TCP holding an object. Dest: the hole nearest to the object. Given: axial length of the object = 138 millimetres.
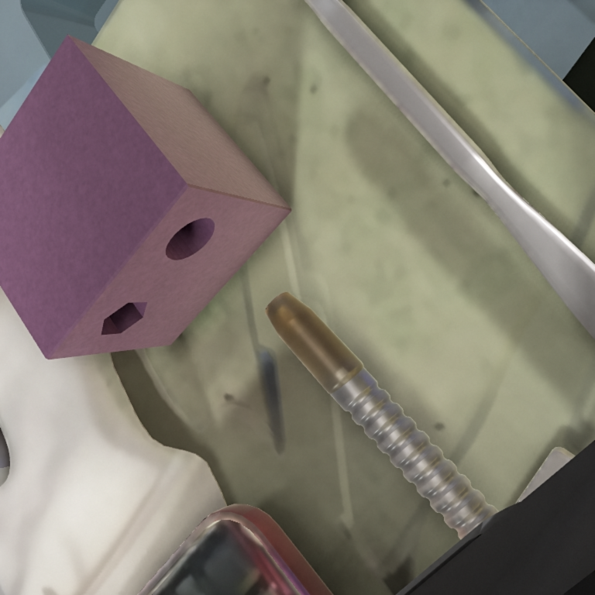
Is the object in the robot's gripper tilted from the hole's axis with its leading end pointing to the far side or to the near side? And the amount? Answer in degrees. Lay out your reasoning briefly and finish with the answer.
Leading end at [275, 301]
50 mm back along its center line: [468, 514]
If it were straight, that would be at [455, 527]
The difference has a component of 0.9 px to the far side
At about 0.71 px/mm, that's 0.9 / 0.71 = 1.3 mm
Its back end leans asin(1.3 / 50) = 1° that way, so its leading end points to the near side
Answer: 1° to the near side
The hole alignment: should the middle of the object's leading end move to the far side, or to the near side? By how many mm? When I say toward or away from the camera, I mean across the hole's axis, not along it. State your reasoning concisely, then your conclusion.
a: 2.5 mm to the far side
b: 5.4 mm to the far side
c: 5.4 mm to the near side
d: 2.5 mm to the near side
Leading end at [275, 301], hole at [190, 239]
Gap along the axis ≈ 22.3 mm
Pushed straight in, it lands at [209, 217]
Its miss has a component of 6.0 px to the near side
Scale that way ≈ 2.37 px/mm
Offset = 6.0 / 2.37 = 2.5 mm
Answer: a
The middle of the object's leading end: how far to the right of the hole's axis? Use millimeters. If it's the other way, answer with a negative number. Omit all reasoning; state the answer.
+5.6
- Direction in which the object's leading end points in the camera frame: [-0.65, -0.71, 0.27]
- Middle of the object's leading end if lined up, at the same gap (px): [255, 322]
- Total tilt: 4°
